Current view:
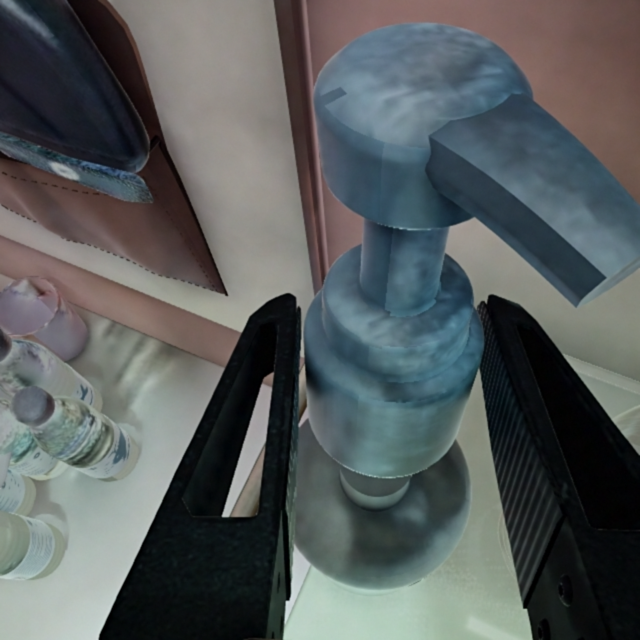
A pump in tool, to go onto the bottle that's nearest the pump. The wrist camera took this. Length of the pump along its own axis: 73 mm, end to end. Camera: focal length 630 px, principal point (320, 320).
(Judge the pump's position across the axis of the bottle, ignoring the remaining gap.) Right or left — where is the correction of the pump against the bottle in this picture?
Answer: Right

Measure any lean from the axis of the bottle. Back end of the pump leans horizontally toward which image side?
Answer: Right

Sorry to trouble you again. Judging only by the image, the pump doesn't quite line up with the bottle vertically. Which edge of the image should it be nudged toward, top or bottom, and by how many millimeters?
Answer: Top, 7.0 mm

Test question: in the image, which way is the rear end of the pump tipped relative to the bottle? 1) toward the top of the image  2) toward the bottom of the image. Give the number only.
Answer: 1

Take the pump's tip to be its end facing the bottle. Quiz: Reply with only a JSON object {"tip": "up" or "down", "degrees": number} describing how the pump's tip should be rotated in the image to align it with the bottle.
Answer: {"tip": "up", "degrees": 14}
